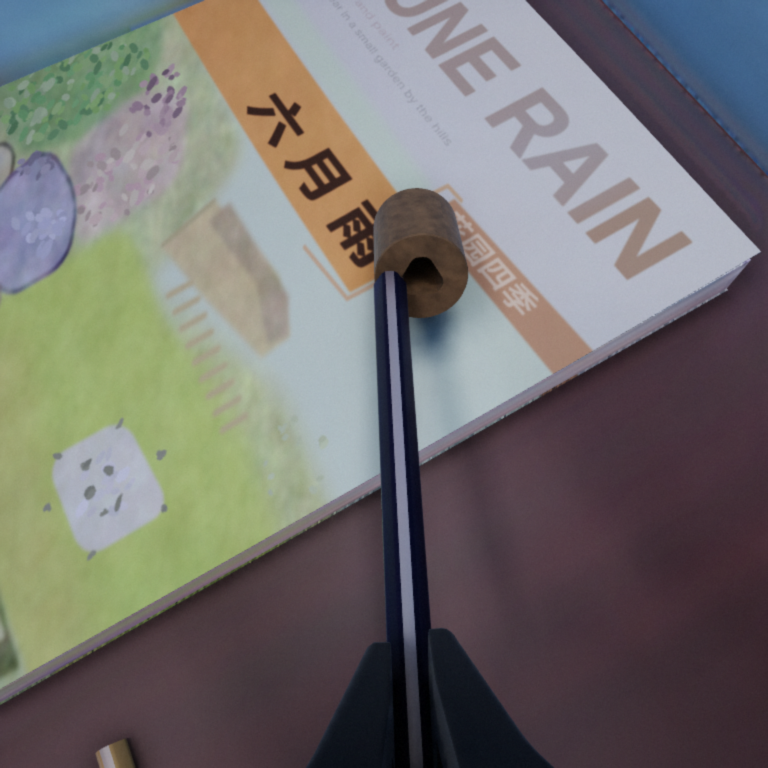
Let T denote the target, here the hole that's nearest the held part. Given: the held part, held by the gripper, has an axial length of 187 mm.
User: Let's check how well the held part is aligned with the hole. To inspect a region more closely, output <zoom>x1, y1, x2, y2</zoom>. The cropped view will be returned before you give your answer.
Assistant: <zoom>300, 200, 480, 380</zoom>
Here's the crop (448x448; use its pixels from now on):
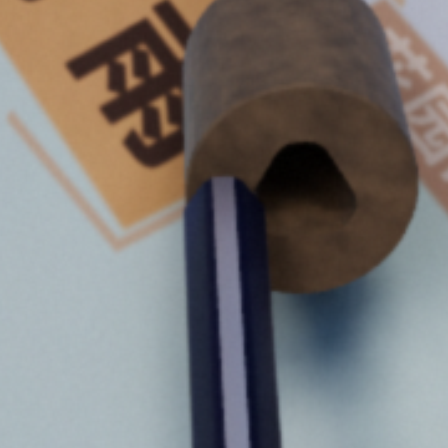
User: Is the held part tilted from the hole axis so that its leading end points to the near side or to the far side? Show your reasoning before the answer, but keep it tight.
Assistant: If it were straight, the held part would be seen about 28° from end-on
It's seen about 47° from end-on
Its back end leans 47 - 28 = 19° to the far side, so its leading end points to the near side
Final answer: near side
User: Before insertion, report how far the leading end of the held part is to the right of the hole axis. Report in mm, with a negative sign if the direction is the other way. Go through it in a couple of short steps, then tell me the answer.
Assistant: Leading end at (223, 205), hole at (302, 194)
Gap along the axis ≈ 1.2 mm
Pushed straight in, it lands at (223, 199)
Its miss has a component of 79.0 px left
Scale that way ≈ 11.39 px/mm
Offset = 79.0 / 11.39 = 6.9 mm
Final answer: -6.9
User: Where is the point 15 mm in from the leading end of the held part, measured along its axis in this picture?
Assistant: (231, 340)
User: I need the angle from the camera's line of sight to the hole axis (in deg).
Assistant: 28 degrees
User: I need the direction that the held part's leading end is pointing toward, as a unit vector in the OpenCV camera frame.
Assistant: [-0.04, -0.82, 0.57]
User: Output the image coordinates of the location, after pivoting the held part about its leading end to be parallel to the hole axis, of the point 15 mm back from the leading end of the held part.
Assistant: (228, 294)
